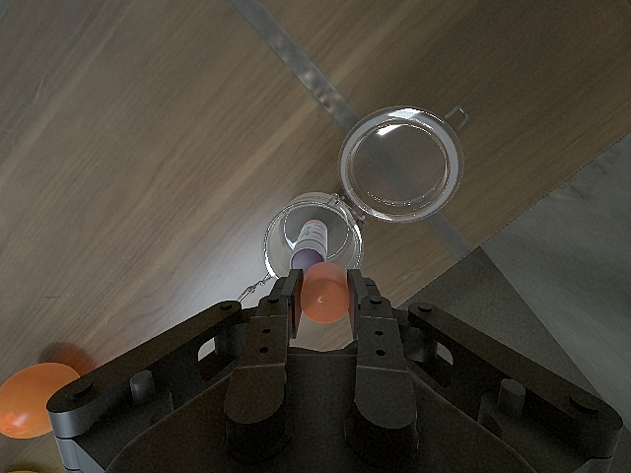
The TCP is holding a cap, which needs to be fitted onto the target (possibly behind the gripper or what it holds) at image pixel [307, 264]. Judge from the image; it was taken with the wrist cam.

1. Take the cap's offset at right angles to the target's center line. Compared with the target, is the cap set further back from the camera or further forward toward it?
Further back

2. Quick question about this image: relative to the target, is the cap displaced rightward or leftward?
It's displaced rightward.

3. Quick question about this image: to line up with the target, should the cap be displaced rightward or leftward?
It should be displaced leftward.
